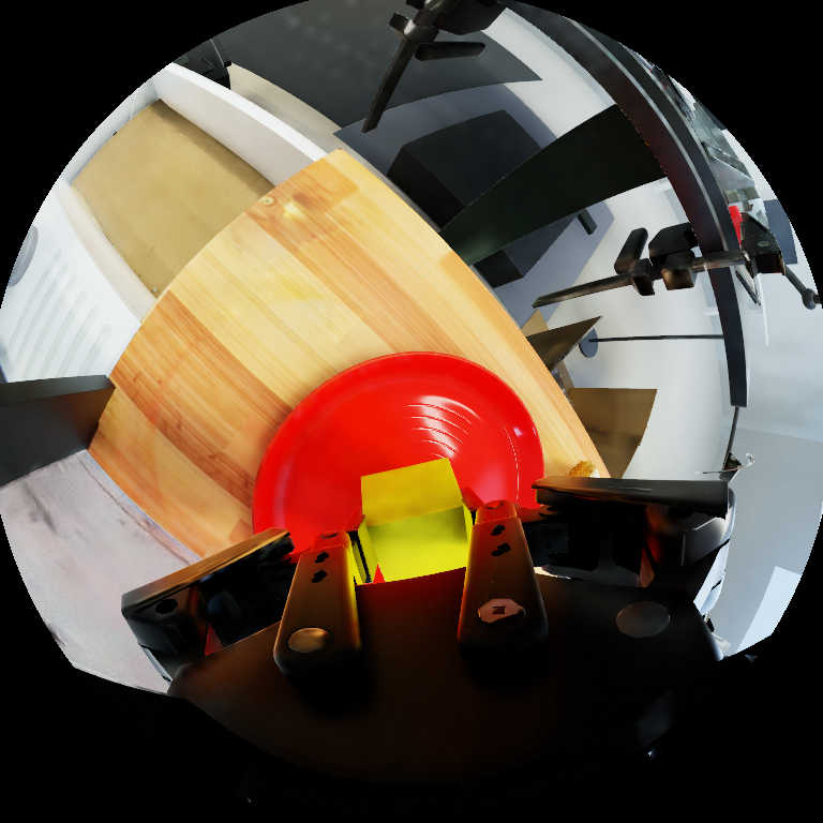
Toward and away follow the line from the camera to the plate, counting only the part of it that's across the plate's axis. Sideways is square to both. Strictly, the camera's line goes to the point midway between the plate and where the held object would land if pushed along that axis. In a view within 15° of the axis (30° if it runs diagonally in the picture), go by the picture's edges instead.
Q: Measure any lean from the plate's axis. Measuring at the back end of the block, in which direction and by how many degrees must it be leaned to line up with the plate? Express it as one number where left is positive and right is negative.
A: -18°
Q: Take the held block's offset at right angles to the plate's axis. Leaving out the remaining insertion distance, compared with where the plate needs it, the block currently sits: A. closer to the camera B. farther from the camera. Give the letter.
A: A
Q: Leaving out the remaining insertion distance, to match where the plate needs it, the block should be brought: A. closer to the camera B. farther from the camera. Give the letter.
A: B
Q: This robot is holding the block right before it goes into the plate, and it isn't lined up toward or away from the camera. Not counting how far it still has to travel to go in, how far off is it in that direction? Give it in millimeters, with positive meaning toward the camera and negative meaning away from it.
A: +23.4 mm
